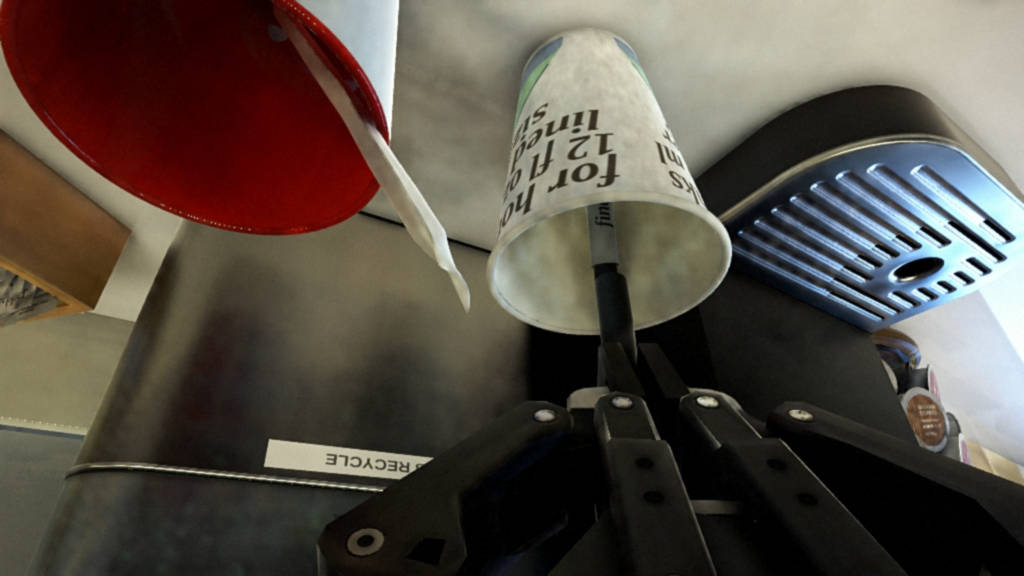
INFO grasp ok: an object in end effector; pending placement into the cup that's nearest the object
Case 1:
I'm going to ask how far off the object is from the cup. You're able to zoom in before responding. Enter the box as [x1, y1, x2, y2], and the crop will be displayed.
[360, 20, 830, 490]
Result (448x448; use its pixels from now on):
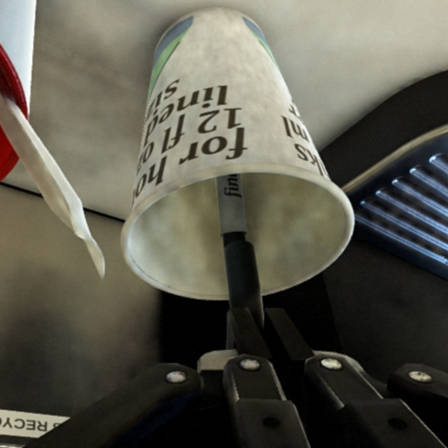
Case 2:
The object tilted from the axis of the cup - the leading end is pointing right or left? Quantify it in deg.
0°
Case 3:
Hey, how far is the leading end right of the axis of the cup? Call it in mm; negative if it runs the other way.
1.5
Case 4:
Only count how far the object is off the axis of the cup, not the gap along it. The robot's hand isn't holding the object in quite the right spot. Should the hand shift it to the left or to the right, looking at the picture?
It should shift it to the left.
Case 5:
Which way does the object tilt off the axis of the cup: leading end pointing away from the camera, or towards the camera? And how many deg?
away, 8°
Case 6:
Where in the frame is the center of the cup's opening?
[234, 247]
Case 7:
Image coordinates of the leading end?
[238, 250]
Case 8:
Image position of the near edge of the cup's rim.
[223, 175]
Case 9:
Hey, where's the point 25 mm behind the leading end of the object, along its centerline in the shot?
[246, 302]
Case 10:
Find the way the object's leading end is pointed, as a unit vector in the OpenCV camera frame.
[0.02, -0.75, 0.66]
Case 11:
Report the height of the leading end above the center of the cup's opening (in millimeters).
1.5 mm
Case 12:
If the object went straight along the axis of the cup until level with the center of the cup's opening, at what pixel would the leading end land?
[238, 247]
